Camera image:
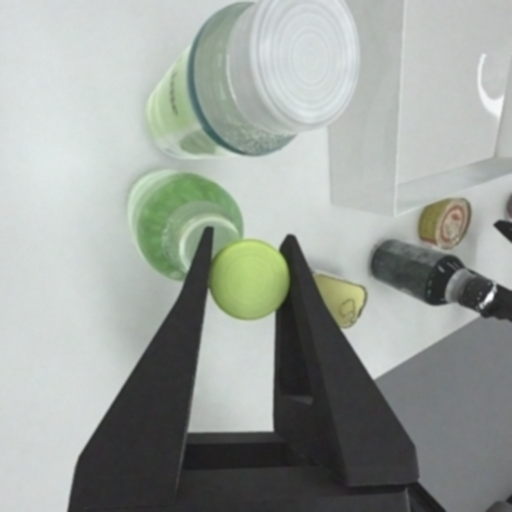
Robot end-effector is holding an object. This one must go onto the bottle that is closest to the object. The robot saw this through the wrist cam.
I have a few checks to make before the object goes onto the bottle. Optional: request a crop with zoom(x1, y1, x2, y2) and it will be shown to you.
zoom(150, 190, 300, 340)
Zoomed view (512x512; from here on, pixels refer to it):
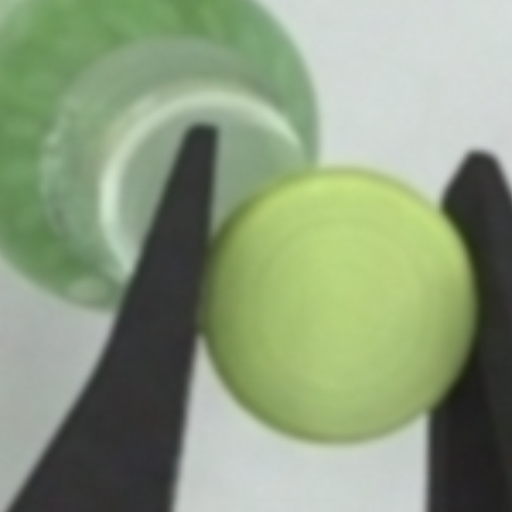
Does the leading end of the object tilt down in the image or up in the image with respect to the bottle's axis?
down
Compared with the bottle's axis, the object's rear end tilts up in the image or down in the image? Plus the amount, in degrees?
18.1 degrees up
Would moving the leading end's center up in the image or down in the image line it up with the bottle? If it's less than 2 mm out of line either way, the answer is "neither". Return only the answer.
up
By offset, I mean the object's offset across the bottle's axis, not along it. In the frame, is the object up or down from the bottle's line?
It's down from the line in the frame.
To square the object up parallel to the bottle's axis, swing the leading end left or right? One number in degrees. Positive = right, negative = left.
-16.5
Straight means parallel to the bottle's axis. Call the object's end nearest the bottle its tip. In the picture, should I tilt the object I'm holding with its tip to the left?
Yes
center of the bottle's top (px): [234, 221]
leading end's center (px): [329, 298]
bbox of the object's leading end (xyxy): [198, 168, 456, 427]
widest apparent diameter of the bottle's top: 199 px
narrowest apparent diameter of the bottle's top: 179 px
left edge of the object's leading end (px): [199, 319]
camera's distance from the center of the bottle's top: 12.6 cm
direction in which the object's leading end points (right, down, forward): [-0.15, -0.01, 0.99]
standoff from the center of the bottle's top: 19.1 mm
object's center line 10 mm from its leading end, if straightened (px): [368, 331]
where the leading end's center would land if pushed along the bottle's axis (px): [270, 247]
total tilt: 24.9 degrees
